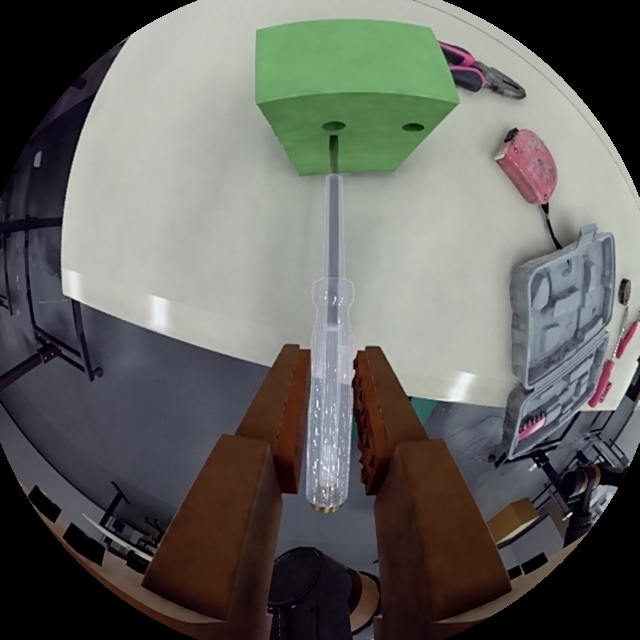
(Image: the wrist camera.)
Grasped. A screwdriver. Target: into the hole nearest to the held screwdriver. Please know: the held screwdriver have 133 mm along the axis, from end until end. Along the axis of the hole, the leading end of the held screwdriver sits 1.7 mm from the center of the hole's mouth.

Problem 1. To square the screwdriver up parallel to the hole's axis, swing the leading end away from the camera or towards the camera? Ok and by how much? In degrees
Towards, 23.1 degrees
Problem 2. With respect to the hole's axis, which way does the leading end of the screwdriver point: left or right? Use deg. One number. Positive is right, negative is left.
3.6
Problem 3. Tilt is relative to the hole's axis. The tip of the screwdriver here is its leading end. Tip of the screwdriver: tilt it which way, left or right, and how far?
3.6° to the left
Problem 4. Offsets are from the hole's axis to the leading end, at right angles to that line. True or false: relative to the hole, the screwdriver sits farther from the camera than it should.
True
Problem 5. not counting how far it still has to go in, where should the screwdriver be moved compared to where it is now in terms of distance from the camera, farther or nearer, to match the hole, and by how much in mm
nearer, 5.0 mm
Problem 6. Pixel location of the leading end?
[333, 135]
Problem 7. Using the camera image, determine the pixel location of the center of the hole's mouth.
[333, 126]
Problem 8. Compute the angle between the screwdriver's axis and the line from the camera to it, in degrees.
41.2 degrees
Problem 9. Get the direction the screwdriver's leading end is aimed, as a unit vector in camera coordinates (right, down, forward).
[0.02, -1.00, 0.07]
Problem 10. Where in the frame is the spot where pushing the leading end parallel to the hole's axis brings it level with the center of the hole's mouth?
[333, 131]
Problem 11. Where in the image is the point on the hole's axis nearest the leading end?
[334, 129]
